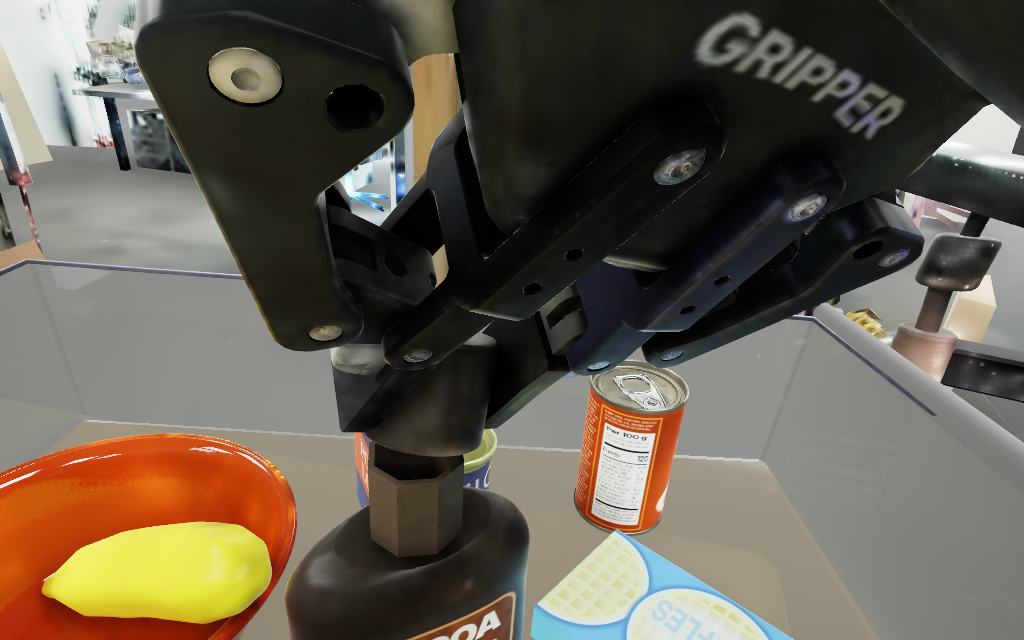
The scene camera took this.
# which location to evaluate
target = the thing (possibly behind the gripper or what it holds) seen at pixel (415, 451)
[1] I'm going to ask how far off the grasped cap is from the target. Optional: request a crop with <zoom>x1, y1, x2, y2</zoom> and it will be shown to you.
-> <zoom>310, 300, 510, 500</zoom>
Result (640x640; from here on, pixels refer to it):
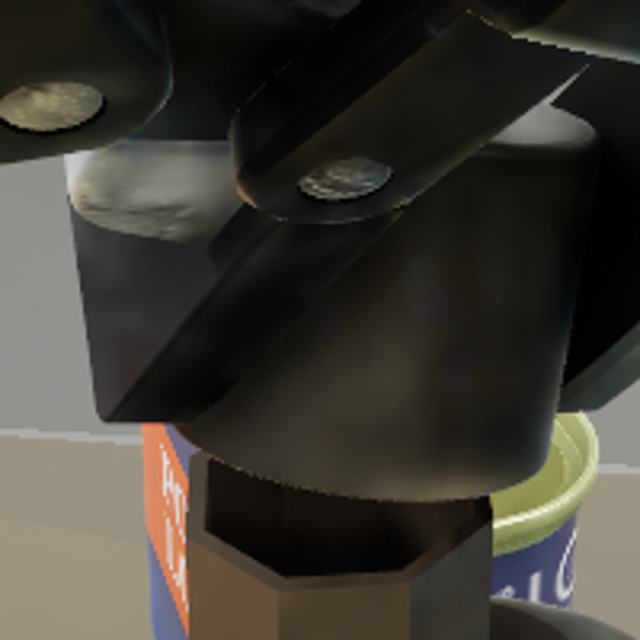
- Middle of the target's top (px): (339, 486)
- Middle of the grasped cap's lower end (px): (359, 428)
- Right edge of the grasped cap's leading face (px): (550, 451)
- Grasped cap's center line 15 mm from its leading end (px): (389, 244)
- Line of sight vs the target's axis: 52°
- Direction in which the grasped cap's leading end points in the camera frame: [-0.18, 0.98, 0.12]
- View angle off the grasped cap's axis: 71°
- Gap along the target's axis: 5 mm
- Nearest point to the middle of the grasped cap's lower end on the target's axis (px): (338, 434)
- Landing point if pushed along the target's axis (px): (359, 479)
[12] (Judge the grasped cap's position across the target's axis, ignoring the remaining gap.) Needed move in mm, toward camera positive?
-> 1 mm
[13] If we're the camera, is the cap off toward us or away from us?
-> away from us
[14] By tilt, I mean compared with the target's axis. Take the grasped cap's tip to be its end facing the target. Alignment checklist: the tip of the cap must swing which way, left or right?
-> right
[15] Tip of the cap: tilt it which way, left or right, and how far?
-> 9° to the right
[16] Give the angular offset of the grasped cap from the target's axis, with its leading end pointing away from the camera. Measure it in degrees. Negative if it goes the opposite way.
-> -17
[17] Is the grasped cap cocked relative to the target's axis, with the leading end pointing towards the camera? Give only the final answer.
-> Yes
